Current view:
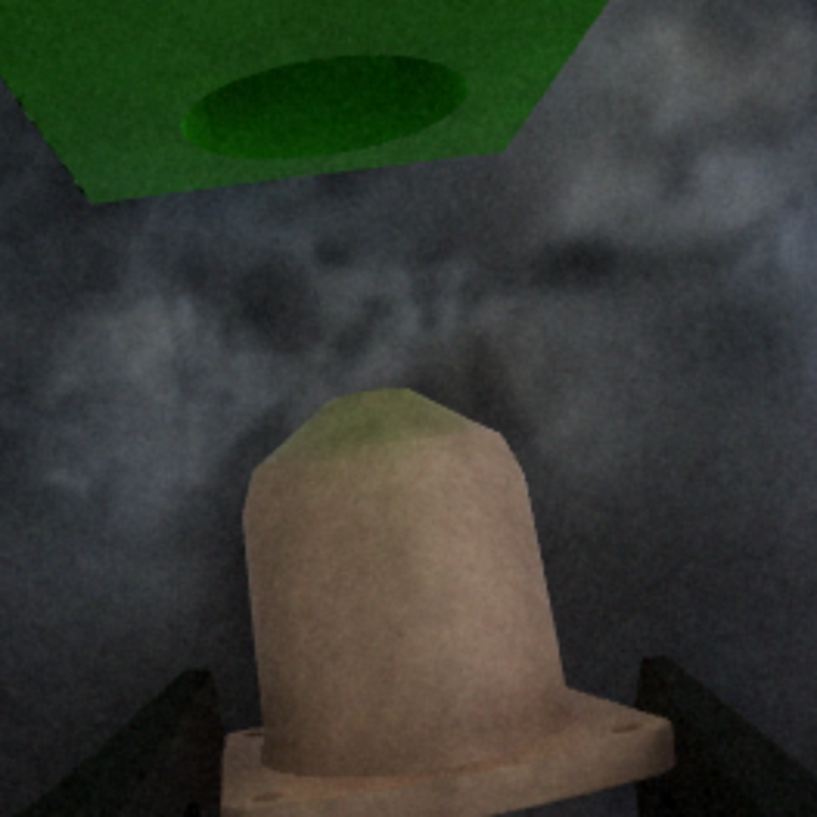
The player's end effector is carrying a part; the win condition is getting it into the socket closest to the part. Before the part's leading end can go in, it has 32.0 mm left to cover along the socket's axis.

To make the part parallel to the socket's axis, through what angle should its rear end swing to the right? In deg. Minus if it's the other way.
0
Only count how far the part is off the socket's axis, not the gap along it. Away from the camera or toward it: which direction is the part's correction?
Toward the camera.
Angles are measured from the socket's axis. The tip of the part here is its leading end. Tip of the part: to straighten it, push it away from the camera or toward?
Toward
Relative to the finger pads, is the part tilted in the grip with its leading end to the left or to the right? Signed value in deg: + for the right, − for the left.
-7
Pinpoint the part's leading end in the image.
(369, 397)
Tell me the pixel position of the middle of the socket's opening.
(325, 113)
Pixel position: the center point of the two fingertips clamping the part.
(427, 709)
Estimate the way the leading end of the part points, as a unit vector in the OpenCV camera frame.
[-0.14, -0.95, 0.27]
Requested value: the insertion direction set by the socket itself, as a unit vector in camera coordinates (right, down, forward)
[-0.15, -0.97, 0.18]
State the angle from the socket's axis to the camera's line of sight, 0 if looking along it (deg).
71
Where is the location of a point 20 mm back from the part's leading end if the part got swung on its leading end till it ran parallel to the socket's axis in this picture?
(396, 577)
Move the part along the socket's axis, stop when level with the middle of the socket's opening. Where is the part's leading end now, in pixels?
(327, 121)
